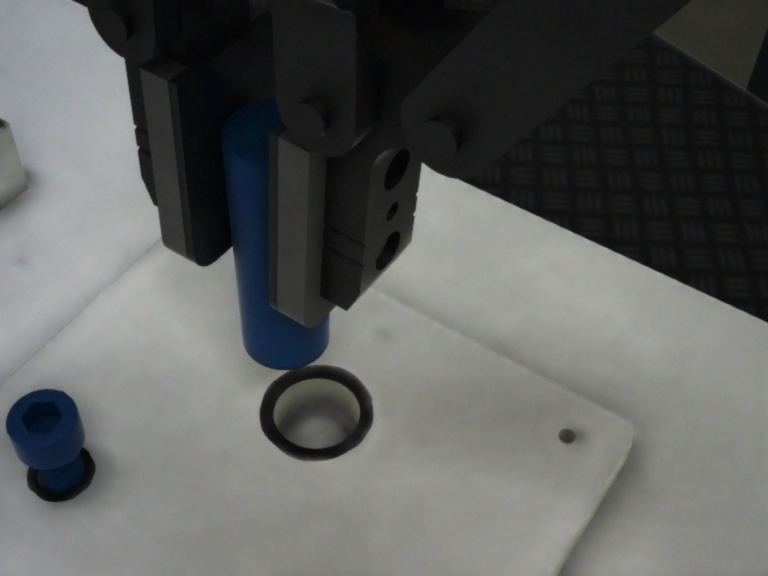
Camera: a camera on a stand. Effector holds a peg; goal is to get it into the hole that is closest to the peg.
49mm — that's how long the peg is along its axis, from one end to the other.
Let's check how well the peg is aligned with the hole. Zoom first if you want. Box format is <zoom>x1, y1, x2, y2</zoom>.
<zoom>170, 280, 390, 500</zoom>
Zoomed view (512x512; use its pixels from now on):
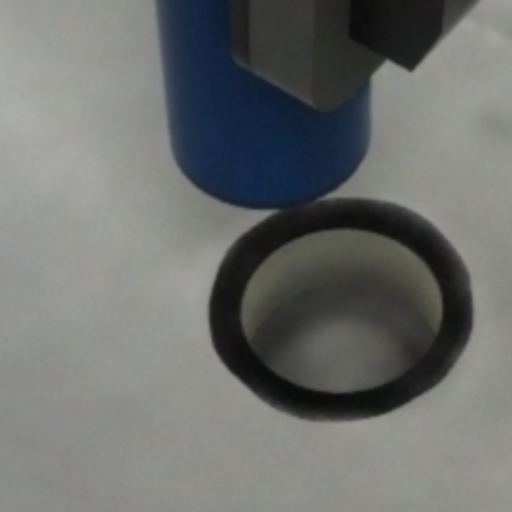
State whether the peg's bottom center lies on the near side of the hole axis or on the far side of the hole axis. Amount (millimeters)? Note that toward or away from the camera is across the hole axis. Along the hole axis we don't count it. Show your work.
Bottom at (270, 132), hole at (341, 306)
Gap along the axis ≈ 24.9 mm
Pushed straight in, it lands at (283, 312)
Its miss has a component of 2.8 px to the near side
Scale that way ≈ 9.85 px/mm
Offset = 2.8 / 9.85 = 0.3 mm
Answer: Near side, 0.3 mm
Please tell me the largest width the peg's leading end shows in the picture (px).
202 px
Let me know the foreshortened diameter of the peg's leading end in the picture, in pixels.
158 px
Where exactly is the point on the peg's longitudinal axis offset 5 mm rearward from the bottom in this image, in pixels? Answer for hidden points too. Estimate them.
(268, 91)
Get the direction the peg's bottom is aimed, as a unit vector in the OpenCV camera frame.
[-0.03, 0.65, 0.76]
